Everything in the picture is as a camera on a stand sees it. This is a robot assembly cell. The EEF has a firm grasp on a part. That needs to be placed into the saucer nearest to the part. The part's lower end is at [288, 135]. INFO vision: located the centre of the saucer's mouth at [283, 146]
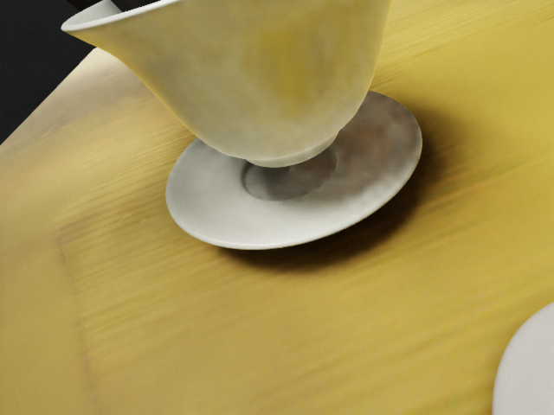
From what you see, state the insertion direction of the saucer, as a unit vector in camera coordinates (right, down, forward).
[0.26, 0.69, 0.67]
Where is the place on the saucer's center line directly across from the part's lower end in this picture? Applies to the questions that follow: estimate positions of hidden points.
[281, 139]
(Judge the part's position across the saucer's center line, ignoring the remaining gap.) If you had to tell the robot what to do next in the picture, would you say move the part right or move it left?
I'd say move it left.
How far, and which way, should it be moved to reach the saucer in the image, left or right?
3.0 mm left
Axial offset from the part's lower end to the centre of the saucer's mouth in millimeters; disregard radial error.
2.6 mm
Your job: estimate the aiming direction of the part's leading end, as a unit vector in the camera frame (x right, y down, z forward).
[0.26, 0.67, 0.69]
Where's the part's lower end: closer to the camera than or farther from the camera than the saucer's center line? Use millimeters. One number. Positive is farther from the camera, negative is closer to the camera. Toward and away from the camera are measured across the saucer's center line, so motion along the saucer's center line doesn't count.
1.4
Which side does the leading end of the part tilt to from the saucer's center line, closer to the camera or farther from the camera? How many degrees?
1° farther
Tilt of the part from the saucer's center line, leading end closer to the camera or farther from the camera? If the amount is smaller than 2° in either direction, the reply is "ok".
ok
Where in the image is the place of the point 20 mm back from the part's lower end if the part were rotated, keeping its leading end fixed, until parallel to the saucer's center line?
[273, 81]
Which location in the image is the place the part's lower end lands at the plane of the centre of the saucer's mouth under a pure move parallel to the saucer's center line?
[290, 141]
